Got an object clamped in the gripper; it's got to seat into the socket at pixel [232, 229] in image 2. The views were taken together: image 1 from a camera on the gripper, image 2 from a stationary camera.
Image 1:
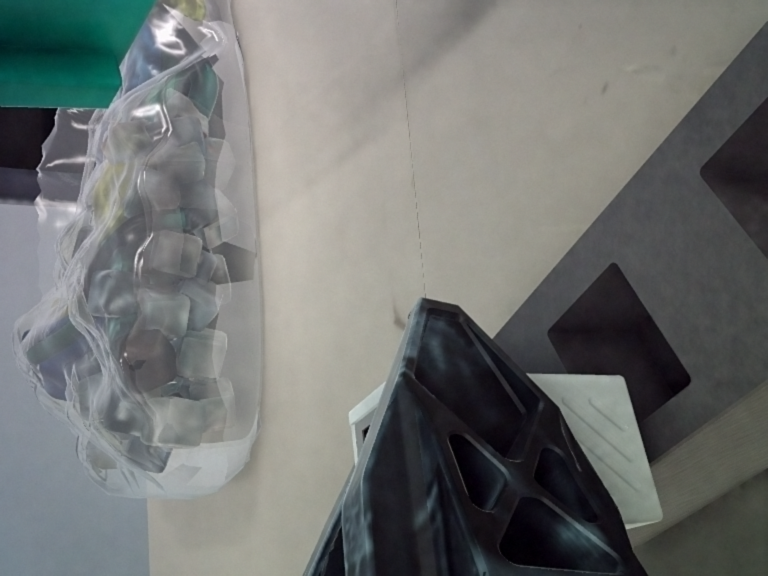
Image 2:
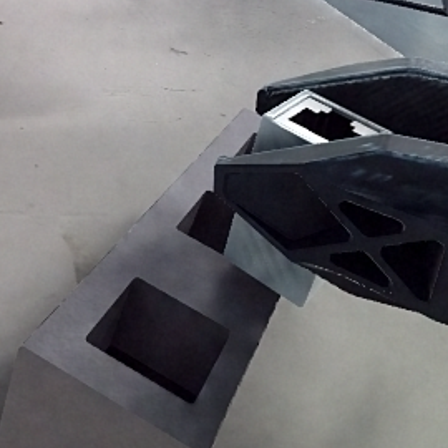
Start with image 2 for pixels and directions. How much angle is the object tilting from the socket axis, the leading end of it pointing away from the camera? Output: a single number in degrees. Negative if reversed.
3

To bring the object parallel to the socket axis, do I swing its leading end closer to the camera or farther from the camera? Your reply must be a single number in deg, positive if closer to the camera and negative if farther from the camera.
3

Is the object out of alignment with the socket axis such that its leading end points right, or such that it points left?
Right

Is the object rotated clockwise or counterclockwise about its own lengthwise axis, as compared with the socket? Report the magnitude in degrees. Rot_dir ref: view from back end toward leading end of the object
13 deg clockwise

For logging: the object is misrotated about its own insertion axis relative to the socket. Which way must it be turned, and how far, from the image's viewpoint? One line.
counterclockwise 13 degrees

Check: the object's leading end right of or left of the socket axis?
Right

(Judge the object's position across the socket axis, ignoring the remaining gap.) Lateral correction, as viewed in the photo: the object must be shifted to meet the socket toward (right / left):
Left

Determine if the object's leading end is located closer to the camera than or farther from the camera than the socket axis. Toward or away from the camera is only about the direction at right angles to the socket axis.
Closer

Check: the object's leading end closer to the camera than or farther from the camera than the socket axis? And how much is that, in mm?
8 mm closer
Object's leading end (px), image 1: (605, 459)
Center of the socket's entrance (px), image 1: (611, 354)
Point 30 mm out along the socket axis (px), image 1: (444, 364)
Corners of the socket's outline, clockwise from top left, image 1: (614, 259), (693, 381), (608, 448), (545, 332)
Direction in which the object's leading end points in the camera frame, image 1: [0.91, 0.06, 0.41]
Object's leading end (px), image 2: (280, 262)
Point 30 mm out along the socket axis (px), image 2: (282, 121)
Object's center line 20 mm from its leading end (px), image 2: (307, 188)
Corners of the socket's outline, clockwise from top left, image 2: (207, 189), (284, 231), (261, 276), (174, 228)
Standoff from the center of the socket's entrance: 4 mm
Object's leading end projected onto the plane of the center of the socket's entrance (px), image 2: (273, 275)
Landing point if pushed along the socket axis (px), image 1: (624, 455)
